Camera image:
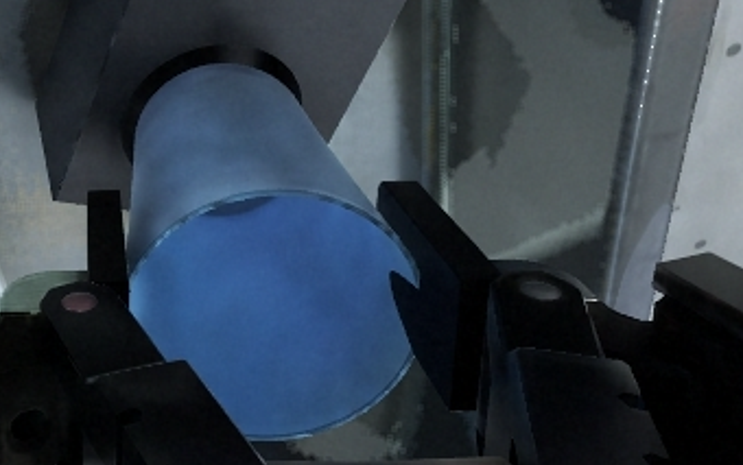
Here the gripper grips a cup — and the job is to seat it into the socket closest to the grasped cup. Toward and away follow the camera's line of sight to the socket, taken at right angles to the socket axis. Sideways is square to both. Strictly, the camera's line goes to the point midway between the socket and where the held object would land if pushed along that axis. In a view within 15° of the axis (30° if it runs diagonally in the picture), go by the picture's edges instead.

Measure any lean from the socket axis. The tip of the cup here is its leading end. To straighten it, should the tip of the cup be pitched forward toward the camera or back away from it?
The tip should be pitched forward toward the camera.
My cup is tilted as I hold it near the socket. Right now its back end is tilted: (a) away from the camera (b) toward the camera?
b
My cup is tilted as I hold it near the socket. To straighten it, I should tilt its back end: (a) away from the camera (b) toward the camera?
a
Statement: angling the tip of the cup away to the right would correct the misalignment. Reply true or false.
false
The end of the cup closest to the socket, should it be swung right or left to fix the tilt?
It should be swung left.
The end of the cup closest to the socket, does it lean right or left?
It leans right.
